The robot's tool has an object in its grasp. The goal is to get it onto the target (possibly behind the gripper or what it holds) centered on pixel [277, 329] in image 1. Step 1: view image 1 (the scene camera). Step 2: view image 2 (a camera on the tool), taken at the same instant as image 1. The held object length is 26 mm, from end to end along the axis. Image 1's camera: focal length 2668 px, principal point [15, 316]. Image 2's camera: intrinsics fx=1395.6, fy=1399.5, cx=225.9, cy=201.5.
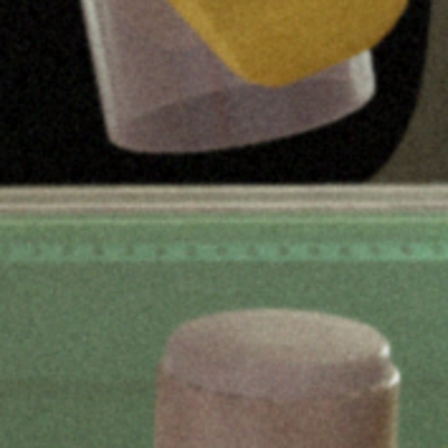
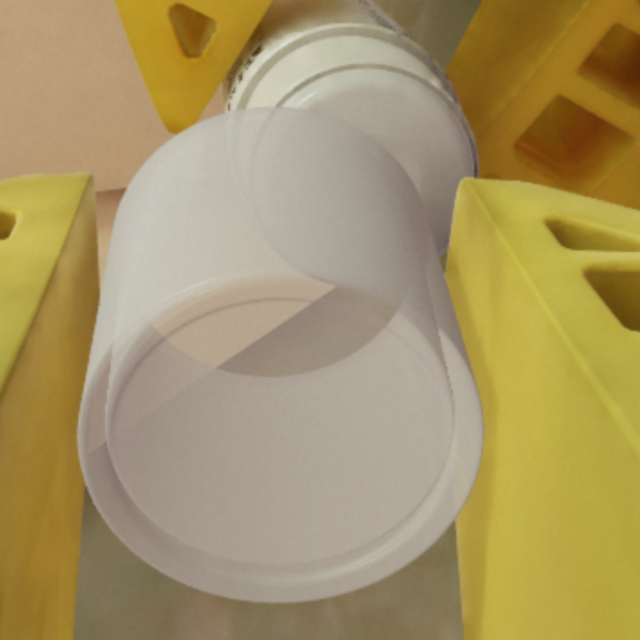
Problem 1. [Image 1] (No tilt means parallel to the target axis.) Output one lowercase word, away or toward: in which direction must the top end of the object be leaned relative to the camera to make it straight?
away

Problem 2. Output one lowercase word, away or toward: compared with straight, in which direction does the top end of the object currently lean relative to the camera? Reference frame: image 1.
toward

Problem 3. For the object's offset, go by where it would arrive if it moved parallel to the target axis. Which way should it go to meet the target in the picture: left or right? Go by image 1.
Right

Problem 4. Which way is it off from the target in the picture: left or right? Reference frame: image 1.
Left

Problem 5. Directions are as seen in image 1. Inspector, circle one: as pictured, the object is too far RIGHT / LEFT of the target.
Left

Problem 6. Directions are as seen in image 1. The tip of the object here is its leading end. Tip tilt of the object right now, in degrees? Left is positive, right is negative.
-11°

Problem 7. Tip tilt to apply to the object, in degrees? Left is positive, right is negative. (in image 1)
+11°

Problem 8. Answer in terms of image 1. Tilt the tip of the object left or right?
Left

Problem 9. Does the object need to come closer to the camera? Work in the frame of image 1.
Yes.
